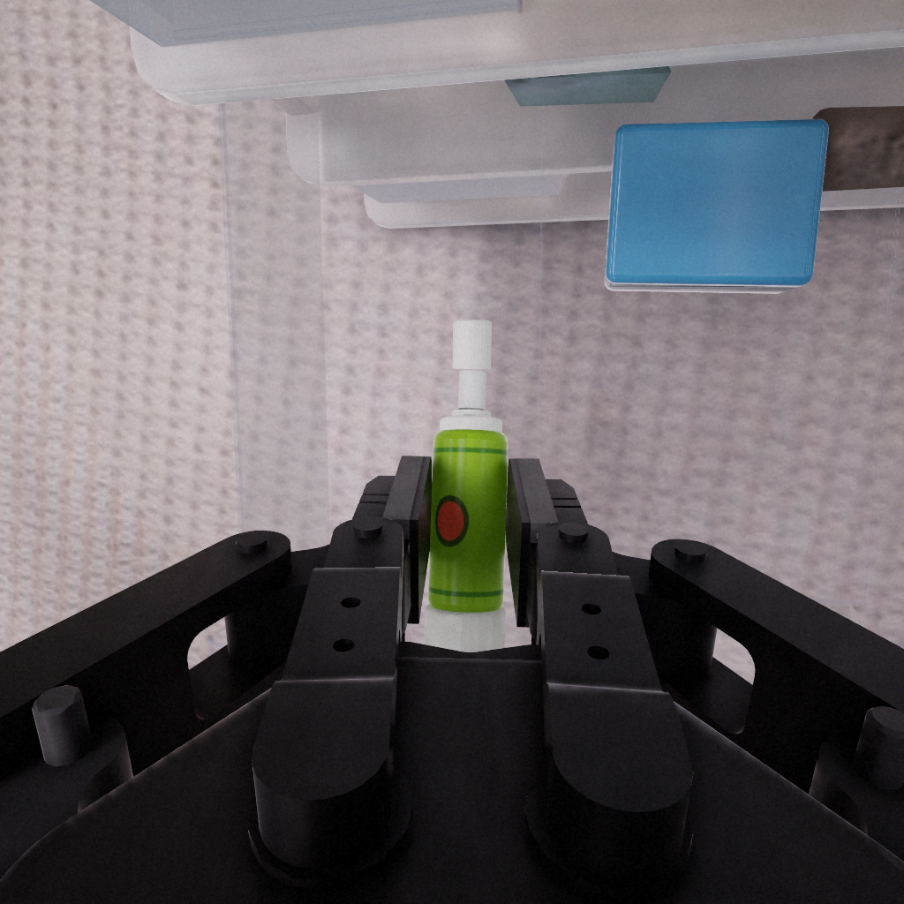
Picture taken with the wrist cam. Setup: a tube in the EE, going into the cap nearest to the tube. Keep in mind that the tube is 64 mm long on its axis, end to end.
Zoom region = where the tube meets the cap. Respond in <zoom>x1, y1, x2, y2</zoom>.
<zoom>380, 330, 530, 480</zoom>
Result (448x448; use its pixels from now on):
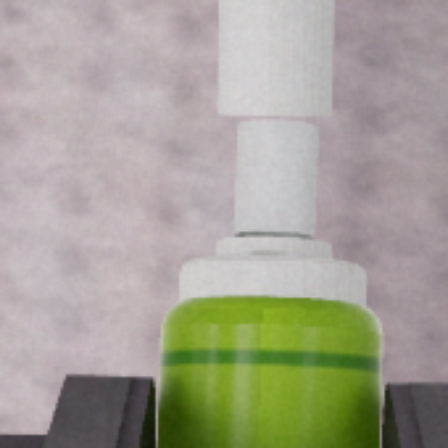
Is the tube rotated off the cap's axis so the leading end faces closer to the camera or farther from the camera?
farther
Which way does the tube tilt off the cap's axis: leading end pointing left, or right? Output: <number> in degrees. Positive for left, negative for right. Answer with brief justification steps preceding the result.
Leading end at (278, 126)
20 mm back along its center line: (270, 377)
If it were straight, that would be at (273, 374)
The difference has a component of 3.0 px left
At about 12.49 px/mm, that's 3.0 / 12.49 = 0.2 mm
Its back end leans asin(0.2 / 20) = 1° that way, so its leading end points right
Answer: -1
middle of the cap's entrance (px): (274, 114)
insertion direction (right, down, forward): [0.01, -0.99, -0.14]
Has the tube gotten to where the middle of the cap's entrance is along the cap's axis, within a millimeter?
yes
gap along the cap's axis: 0.9 mm
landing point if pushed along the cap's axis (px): (278, 115)
